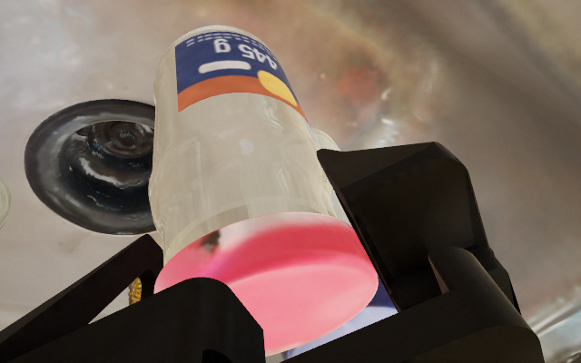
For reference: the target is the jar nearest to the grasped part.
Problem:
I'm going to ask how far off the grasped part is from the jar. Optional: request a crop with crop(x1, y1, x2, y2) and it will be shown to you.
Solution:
crop(120, 50, 430, 360)
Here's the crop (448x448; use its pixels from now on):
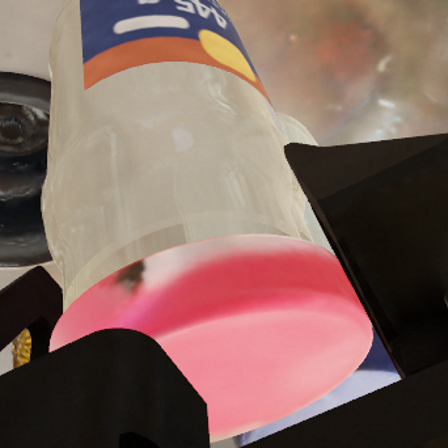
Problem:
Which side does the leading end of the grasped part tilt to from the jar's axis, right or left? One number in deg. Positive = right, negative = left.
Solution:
-1
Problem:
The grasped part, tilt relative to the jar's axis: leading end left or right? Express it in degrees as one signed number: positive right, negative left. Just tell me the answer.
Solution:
-1
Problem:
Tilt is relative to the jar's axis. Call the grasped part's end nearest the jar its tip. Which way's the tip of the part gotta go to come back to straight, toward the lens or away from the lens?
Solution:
Away
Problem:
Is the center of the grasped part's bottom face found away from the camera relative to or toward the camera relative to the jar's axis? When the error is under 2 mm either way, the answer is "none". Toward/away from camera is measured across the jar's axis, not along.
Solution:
none
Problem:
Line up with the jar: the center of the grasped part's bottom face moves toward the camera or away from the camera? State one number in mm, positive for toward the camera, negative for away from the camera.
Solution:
0
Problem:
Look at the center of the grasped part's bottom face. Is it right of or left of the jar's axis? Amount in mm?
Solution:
0 mm
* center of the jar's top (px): (199, 305)
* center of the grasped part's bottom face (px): (205, 325)
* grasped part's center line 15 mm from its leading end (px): (219, 383)
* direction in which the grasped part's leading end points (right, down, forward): [-0.25, -0.71, 0.65]
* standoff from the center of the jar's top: 6 mm
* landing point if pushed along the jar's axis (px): (200, 304)
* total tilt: 5°
